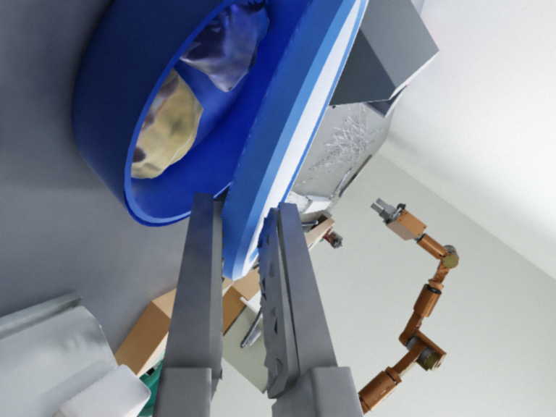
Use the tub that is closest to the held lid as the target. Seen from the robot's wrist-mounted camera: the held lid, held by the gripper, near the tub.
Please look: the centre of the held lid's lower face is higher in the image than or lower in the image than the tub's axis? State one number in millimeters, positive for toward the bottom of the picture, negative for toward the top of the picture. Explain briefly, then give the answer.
Leading end at (282,127), tub at (237,117)
Gap along the axis ≈ 15.3 mm
Pushed straight on, it lands at (246,100)
Its miss has a component of 18.7 px toward the top of the picture
Scale that way ≈ 3.06 px/mm
Offset = 18.7 / 3.06 = 6.1 mm
=> -6.1
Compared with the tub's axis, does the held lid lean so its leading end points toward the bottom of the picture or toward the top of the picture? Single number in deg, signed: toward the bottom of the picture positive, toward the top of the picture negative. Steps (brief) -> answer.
Leading end at (282,127)
10 mm back along its center line: (310,140)
If it were straight, that would be at (306,146)
The difference has a component of 7.1 px toward the top of the picture
At about 3.2 px/mm, that's 7.1 / 3.2 = 2.2 mm
Its rear end leans asin(2.2 / 10) = 13° that way, so its leading end points toward the bottom of the picture
=> 13
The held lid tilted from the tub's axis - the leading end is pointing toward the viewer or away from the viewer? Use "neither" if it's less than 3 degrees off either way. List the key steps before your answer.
Leading end at (282,127)
10 mm back along its center line: (310,140)
If it were straight, that would be at (306,146)
The difference has a component of 1.0 px away from the viewer
At about 0.67 px/mm, that's 1.0 / 0.67 = 1.5 mm
Its rear end leans asin(1.5 / 10) = 9° that way, so its leading end points toward the viewer
=> Toward
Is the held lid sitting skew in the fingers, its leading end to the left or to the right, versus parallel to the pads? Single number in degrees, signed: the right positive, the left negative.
-65
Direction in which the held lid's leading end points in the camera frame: [-0.91, -0.41, 0.04]
